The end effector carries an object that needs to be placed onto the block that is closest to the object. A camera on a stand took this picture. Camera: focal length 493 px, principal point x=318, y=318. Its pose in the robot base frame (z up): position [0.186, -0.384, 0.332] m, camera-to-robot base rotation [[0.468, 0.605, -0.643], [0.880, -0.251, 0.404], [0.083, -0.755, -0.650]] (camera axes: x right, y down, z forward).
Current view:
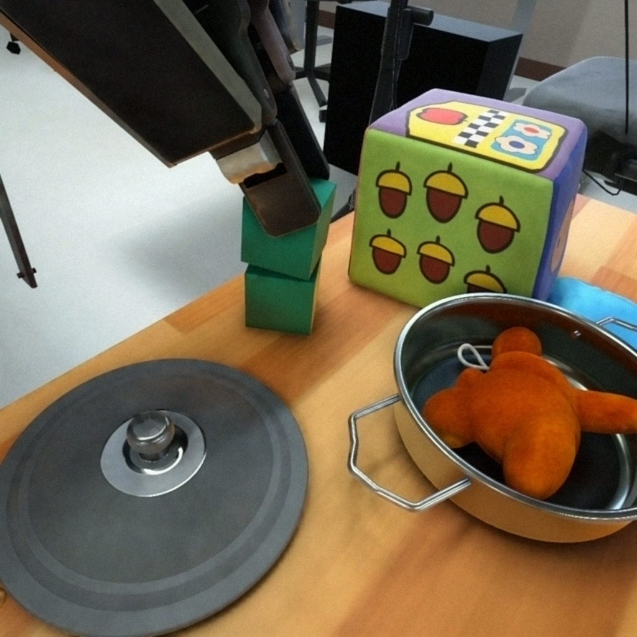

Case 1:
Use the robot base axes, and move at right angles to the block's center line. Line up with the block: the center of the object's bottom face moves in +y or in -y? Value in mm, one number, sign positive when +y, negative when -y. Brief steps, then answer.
Move right ≈ 0.3 mm, along [0.45, 0.89, 0.00]
Move away from the camera ≈ -0.5 mm, along [-0.89, 0.45, 0.00]
y: 0.3 × 0.89 + -0.5 × 0.45 = 0.0 mm
=> 0.0
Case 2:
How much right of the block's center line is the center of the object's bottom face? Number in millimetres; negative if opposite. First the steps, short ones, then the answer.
Lower end at x=285, y=252, block at x=285, y=259
Gap along the axis ≈ 3.2 mm
Pushed straight on, it lands at x=285, y=258
Its miss has a component of 0.6 px left
Scale that way ≈ 2.34 px/mm
Offset = 0.6 / 2.34 = 0.3 mm
=> -0.3
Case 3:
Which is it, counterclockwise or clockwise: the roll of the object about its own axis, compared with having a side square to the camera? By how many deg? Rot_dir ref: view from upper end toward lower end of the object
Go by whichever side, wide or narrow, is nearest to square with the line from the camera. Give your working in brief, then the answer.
Across its lower end, its midline runs from x=253, y=243 to x=317, y=261
Square to the camera, that would run from x=251, y=247 to x=319, y=256
So it's rolled about 15° clockwise
=> 15° clockwise
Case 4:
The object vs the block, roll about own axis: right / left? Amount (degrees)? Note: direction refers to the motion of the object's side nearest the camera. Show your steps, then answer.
Across its lower end, its midline runs from x=253, y=243 to x=317, y=261
Matched to the block, that would run from x=251, y=245 to x=318, y=258
So it's rolled about 8° left
=> 8° left
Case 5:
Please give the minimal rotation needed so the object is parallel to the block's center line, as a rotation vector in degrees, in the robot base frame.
[2, -3, 0]
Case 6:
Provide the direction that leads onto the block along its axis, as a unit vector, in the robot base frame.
[0.00, 0.00, -1.00]
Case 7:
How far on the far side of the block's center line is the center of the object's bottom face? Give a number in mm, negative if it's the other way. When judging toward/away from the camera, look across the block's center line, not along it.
0.5
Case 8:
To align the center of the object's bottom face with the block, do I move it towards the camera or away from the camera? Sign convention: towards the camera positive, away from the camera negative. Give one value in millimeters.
0.5
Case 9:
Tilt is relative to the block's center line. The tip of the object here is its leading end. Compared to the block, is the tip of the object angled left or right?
Left.
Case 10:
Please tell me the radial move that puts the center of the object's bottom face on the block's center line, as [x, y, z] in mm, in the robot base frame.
[0.6, 0.0, 0.0]
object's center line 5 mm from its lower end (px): x=286, y=242
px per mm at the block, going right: 2.3
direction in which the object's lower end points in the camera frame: [-0.14, 0.73, 0.67]
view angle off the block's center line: 56°
